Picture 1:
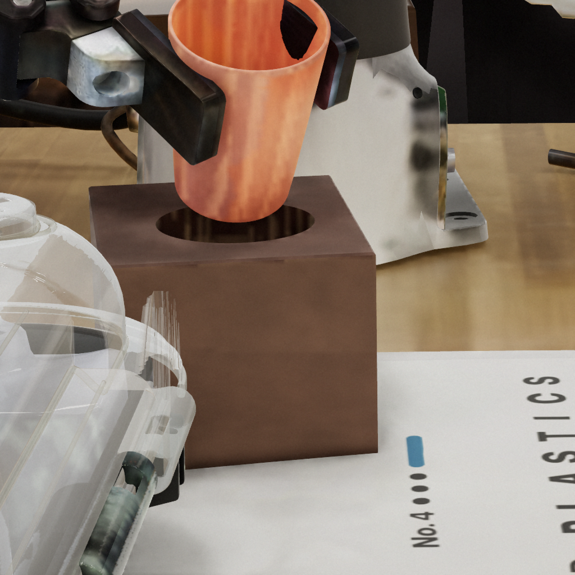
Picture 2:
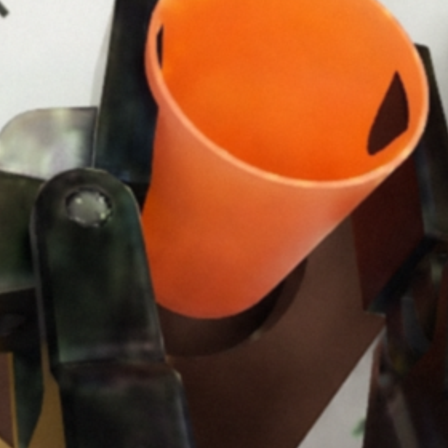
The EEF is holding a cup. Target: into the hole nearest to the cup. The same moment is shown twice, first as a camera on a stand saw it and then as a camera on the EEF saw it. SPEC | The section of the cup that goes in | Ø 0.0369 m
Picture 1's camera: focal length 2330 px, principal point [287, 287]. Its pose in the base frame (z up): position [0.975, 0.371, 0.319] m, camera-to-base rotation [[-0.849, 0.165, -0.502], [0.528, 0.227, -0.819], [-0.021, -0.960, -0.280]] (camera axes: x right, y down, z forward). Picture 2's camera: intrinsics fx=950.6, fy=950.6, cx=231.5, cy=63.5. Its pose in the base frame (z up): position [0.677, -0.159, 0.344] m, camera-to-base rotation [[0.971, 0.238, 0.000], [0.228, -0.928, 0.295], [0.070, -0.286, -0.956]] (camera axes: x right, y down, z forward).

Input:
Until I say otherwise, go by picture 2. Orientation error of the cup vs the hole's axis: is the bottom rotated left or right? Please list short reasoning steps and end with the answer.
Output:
Bottom at [200, 240]
50 mm back along its center line: [289, 68]
If it were straight, that would be at [215, 198]
The difference has a component of 77.7 px right
At about 7.51 px/mm, that's 77.7 / 7.51 = 10.3 mm
Its top leans asin(10.3 / 50) = 12° that way, so its bottom points left
Answer: left

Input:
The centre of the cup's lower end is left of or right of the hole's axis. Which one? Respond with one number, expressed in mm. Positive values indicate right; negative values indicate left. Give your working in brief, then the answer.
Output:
Bottom at [200, 240], hole at [197, 241]
Gap along the axis ≈ 8.9 mm
Pushed straight in, it lands at [198, 246]
Its miss has a component of 1.5 px right
Scale that way ≈ 5.37 px/mm
Offset = 1.5 / 5.37 = 0.3 mm
Answer: +0.3

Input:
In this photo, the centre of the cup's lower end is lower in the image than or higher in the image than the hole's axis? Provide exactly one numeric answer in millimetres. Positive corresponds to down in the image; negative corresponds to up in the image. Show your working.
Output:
Bottom at [200, 240], hole at [197, 241]
Gap along the axis ≈ 8.9 mm
Pushed straight in, it lands at [198, 246]
Its miss has a component of 5.0 px down in the image
Scale that way ≈ 5.43 px/mm
Offset = 5.0 / 5.43 = 0.9 mm
Answer: +0.9

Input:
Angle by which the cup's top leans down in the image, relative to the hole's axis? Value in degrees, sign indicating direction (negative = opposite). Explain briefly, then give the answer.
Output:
Bottom at [200, 240]
50 mm back along its center line: [289, 68]
If it were straight, that would be at [215, 198]
The difference has a component of 138.5 px up in the image
At about 7.38 px/mm, that's 138.5 / 7.38 = 18.8 mm
Its top leans asin(18.8 / 50) = 22° that way, so its bottom points down in the image
Answer: -22
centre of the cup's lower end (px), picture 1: [231, 188]
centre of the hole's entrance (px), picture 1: [235, 221]
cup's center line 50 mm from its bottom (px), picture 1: [248, 30]
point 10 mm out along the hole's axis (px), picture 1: [234, 184]
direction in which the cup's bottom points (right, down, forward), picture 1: [-0.10, 0.75, 0.65]
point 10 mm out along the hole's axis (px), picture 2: [199, 234]
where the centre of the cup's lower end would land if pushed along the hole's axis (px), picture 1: [232, 221]

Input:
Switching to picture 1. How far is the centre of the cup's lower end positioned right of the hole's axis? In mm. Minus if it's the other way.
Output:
-0.8
